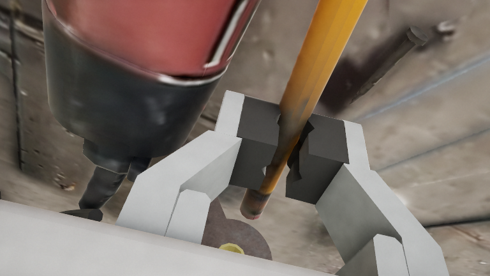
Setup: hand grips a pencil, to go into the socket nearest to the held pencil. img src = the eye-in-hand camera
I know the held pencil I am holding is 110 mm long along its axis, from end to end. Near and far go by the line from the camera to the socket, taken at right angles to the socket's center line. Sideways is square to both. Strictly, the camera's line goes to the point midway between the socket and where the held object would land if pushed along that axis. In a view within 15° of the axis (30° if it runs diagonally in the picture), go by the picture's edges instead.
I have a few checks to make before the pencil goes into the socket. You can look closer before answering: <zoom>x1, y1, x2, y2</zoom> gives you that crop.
<zoom>160, 126, 310, 276</zoom>
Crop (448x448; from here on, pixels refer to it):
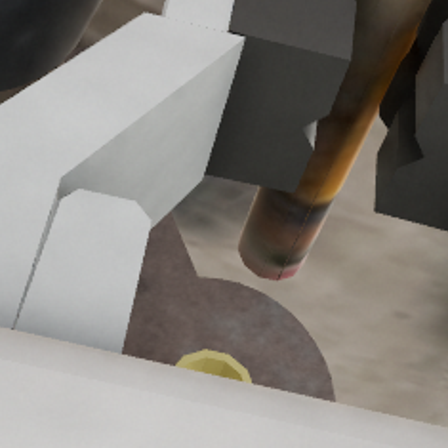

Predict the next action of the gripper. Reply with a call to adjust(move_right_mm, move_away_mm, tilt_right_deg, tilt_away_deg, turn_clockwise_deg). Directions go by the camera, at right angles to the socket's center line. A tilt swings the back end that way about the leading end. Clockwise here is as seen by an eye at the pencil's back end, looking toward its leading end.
adjust(-0.1, -4.4, -1, 0, 0)

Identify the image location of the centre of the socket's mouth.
[210, 394]

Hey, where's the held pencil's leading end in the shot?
[267, 257]

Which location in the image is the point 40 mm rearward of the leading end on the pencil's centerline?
[361, 44]

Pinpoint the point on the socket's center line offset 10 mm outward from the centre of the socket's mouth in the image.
[222, 364]

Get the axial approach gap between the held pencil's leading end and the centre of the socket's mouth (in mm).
32.1 mm

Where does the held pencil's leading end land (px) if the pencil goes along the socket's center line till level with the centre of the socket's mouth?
[221, 367]

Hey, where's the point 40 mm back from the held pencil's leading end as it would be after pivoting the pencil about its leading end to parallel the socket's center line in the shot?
[357, 42]
